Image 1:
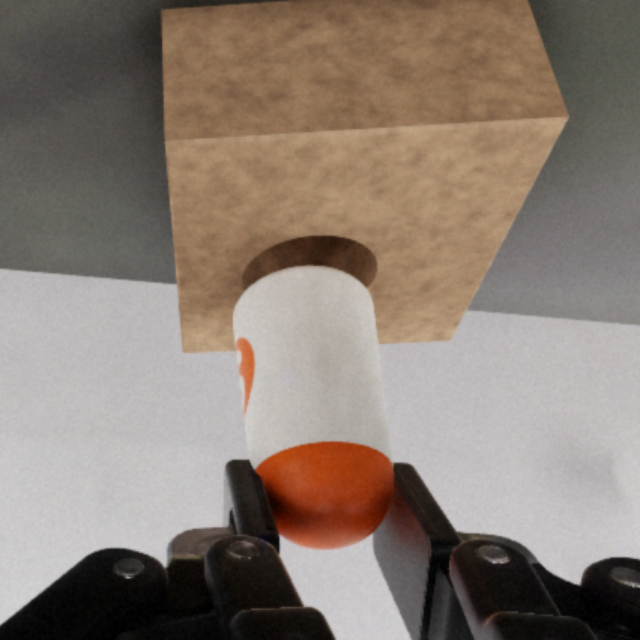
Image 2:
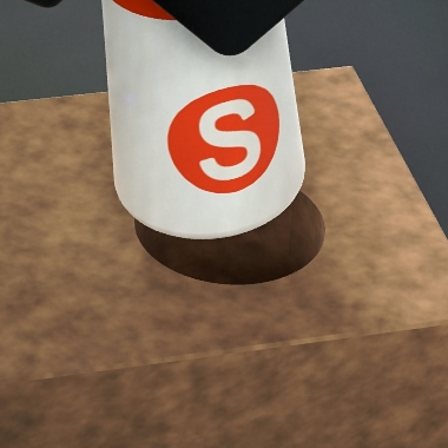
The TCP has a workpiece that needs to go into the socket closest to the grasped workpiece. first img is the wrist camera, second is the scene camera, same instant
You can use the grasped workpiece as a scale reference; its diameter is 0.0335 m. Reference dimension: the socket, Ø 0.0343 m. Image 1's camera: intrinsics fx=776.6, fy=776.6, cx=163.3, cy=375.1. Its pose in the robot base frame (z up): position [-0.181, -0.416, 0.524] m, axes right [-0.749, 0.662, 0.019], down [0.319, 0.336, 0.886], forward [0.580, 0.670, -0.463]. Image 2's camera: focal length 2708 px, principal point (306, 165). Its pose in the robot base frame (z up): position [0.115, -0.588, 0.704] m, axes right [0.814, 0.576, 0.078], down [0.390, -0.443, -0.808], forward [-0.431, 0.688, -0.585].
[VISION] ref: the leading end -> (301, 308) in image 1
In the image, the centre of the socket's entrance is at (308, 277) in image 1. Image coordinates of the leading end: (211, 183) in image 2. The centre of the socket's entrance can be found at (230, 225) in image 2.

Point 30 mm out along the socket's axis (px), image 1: (322, 380)
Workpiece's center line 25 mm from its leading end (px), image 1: (311, 392)
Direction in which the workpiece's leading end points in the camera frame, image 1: [0.01, -0.81, 0.59]
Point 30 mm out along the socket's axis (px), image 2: (240, 87)
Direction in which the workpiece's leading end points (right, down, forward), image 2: [0.06, 0.77, 0.64]
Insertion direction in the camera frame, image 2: [-0.08, 0.81, 0.58]
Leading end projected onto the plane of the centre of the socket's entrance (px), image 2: (207, 240)
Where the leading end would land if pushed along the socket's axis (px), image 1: (296, 265)
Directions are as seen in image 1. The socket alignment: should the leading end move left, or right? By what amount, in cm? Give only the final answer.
0.28 cm right
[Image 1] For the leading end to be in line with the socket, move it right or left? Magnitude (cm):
0.28 cm right
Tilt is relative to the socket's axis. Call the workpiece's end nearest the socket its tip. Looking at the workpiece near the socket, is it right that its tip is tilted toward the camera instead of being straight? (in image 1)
No
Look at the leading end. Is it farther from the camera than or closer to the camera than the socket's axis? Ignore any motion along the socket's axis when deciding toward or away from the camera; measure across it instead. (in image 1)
Closer
